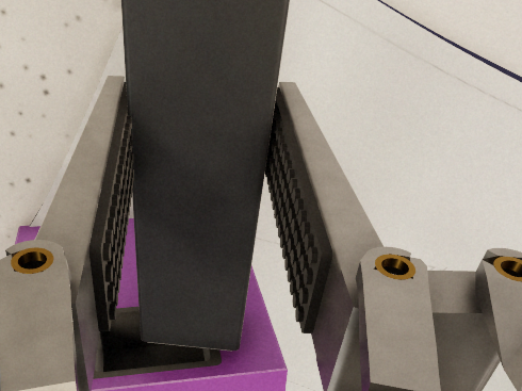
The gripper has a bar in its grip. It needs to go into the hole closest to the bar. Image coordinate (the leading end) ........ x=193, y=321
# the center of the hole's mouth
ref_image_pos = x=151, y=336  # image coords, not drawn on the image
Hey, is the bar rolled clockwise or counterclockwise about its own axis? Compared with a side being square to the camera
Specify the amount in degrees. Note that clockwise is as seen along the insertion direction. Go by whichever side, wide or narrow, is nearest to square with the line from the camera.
Clockwise, 4°

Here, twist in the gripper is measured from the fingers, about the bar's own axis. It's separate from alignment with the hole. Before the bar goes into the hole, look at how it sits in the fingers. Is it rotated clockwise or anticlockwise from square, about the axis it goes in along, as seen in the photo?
It's rotated clockwise from square.

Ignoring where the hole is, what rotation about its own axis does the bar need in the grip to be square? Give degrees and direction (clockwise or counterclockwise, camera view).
7° counterclockwise

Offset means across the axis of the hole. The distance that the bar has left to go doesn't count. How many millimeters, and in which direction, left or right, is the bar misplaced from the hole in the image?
15.8 mm, right

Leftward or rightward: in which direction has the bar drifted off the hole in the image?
Rightward

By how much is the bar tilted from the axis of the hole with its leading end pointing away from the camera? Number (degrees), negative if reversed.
7

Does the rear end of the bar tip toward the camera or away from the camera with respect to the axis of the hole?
Toward

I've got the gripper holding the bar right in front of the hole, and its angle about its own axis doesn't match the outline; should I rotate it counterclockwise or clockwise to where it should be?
Rotate it 13° counterclockwise.

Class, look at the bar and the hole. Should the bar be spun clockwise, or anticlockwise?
anticlockwise

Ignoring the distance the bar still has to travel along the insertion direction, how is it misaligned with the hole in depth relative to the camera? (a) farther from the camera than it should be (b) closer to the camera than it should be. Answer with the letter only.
a

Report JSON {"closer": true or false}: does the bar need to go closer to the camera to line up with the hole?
{"closer": true}

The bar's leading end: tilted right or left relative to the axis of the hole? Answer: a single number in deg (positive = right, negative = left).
-3

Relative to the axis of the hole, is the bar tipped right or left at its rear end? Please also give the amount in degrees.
Right, 3°

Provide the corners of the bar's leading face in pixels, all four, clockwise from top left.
x=151, y=292, x=242, y=301, x=238, y=353, x=140, y=343

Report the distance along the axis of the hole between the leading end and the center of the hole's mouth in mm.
3.5 mm

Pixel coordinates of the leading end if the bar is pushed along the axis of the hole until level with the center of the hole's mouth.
x=193, y=328

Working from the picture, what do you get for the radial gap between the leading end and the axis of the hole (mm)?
16.0 mm
